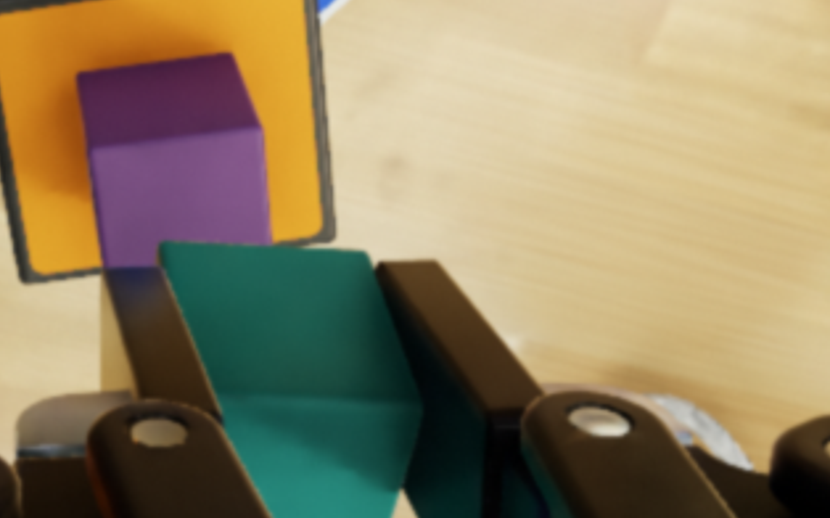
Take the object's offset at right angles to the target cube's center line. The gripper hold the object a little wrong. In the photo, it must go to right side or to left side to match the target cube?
Left side
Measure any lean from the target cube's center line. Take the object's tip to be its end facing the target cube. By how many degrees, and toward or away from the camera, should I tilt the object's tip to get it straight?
6 degrees, away from the camera.
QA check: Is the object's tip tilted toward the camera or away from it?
The tip is tilted 6° toward the camera.
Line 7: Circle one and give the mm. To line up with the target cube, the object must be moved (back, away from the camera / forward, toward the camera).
Back, away from the camera, 5 mm
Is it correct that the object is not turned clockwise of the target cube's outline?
No
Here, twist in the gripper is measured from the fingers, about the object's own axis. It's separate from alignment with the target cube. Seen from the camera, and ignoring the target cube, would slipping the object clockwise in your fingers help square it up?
No
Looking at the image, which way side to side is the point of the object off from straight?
Right
